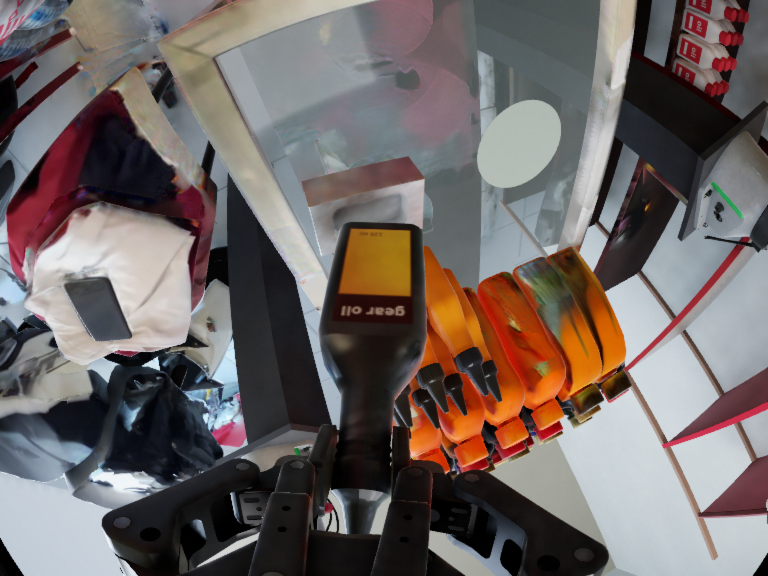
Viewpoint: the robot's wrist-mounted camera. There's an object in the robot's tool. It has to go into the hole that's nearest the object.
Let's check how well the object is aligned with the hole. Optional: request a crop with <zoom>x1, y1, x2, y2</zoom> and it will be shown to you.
<zoom>260, 166, 670, 576</zoom>
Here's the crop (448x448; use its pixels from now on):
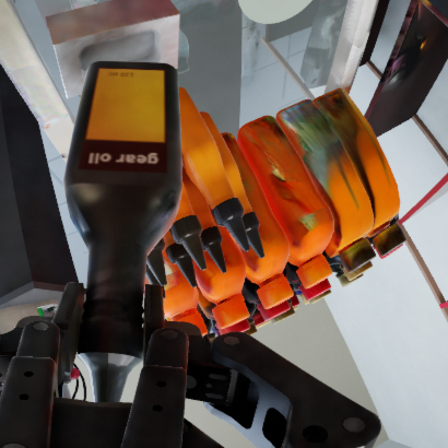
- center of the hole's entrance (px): (121, 56)
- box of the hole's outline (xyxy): [76, 26, 161, 86]
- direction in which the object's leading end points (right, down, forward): [0.05, -0.72, 0.70]
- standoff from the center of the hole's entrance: 24.6 mm
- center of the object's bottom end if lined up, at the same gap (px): (132, 80)
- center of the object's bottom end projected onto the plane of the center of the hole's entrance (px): (121, 57)
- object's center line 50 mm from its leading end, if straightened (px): (159, 138)

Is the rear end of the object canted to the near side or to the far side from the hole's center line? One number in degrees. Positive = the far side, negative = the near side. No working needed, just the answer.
-13

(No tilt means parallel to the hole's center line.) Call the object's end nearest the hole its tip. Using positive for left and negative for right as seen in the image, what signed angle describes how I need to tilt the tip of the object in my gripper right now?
18°

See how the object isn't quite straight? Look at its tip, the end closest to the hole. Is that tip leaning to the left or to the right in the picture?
Right

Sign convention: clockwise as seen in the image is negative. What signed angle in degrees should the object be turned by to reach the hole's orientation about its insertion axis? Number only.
4

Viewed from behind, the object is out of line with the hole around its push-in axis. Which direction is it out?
Clockwise
